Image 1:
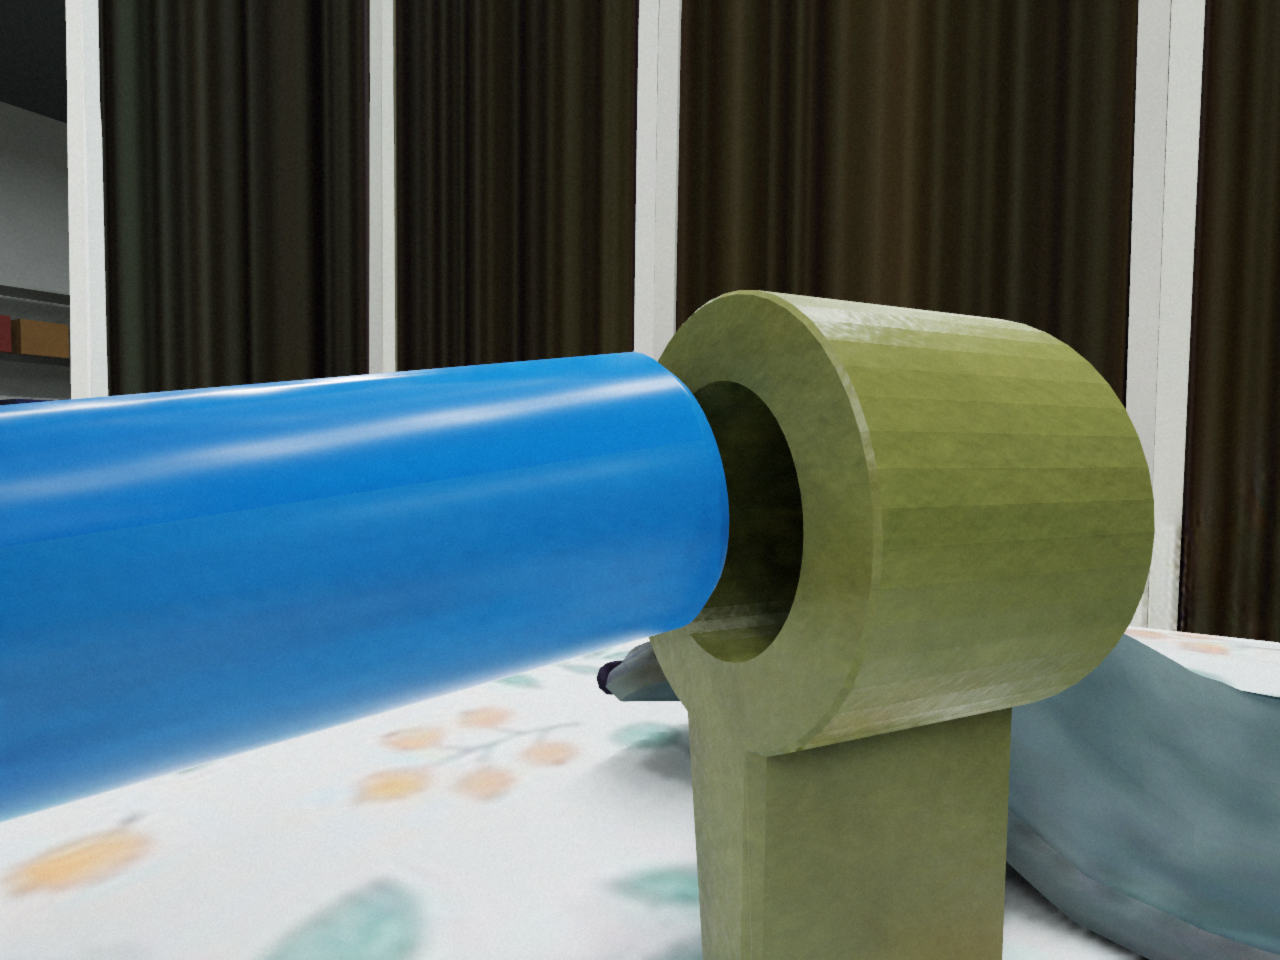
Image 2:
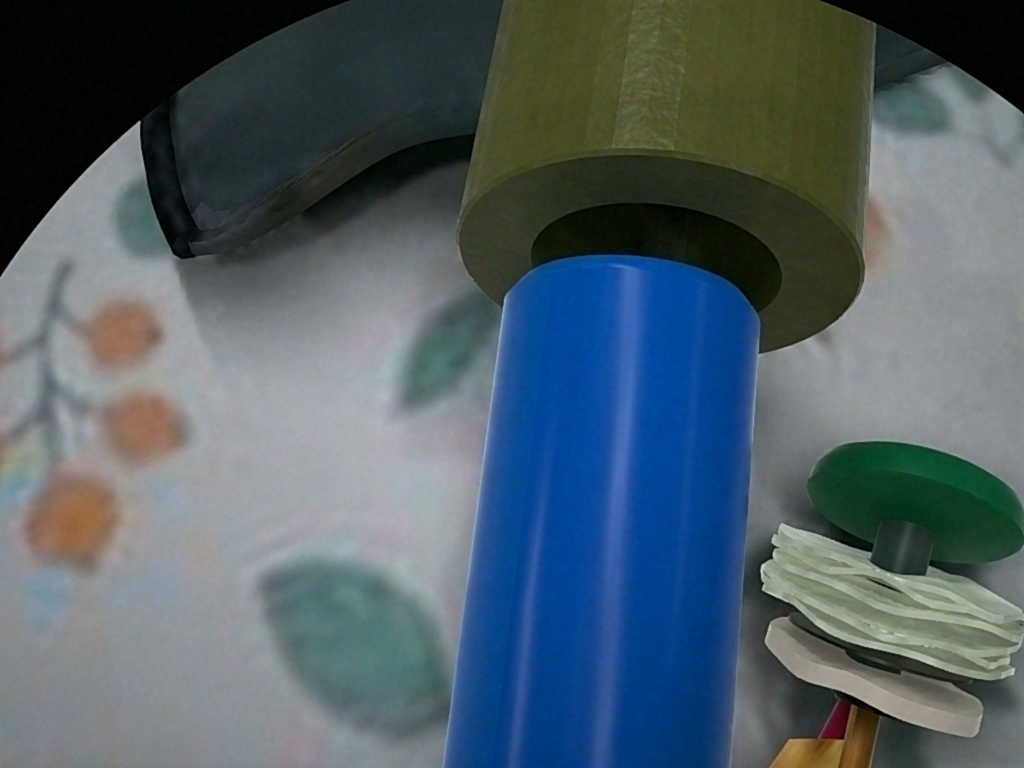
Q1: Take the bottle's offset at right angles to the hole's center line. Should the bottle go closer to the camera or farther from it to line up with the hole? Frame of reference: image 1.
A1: Closer
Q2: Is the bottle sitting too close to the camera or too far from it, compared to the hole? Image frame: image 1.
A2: Too far
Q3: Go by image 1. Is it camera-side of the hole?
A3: No.
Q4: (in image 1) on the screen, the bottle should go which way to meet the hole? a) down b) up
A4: a
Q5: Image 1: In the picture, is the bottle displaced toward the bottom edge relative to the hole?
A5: No
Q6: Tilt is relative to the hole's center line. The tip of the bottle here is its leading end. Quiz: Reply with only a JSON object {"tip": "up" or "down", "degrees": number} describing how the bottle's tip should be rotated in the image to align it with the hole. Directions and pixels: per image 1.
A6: {"tip": "down", "degrees": 8}
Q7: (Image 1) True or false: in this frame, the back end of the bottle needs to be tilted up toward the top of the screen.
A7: True
